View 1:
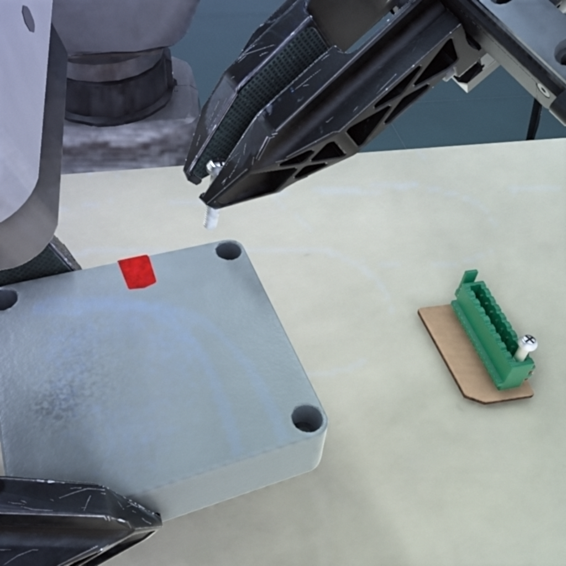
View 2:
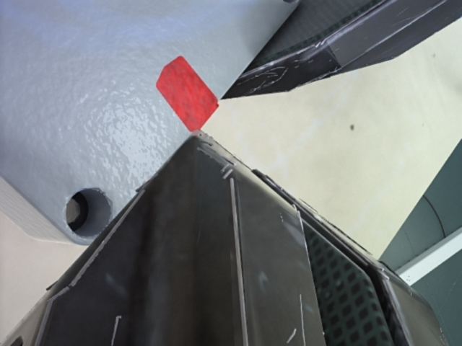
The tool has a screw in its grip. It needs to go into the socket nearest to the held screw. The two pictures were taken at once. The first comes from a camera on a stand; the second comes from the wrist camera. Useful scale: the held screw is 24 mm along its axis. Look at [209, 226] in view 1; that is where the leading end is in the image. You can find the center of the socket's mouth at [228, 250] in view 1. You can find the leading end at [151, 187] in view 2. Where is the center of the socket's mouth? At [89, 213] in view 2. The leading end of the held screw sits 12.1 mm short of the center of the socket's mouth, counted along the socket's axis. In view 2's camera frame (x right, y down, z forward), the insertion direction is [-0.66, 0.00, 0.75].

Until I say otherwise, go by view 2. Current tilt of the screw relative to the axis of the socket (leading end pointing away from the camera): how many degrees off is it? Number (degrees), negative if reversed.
6
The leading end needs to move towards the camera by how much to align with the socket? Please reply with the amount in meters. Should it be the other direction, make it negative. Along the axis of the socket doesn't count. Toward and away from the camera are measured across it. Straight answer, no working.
0.004
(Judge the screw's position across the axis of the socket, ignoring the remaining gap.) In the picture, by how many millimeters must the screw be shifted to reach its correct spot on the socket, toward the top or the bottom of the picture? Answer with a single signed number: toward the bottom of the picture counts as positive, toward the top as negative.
+5 mm
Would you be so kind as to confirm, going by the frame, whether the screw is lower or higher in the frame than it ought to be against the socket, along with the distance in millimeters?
Higher, 5 mm
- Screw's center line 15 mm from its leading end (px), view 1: [216, 187]
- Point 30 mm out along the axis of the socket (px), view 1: [230, 174]
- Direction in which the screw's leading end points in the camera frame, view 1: [-0.20, 0.68, 0.70]
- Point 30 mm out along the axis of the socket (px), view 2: [201, 225]
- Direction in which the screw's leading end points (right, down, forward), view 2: [-0.57, -0.07, 0.82]
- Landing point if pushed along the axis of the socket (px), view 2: [113, 186]
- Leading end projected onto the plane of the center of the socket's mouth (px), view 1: [210, 254]
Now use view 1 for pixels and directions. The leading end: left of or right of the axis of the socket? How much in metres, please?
0.006 m left
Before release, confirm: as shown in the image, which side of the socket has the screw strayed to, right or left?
Left
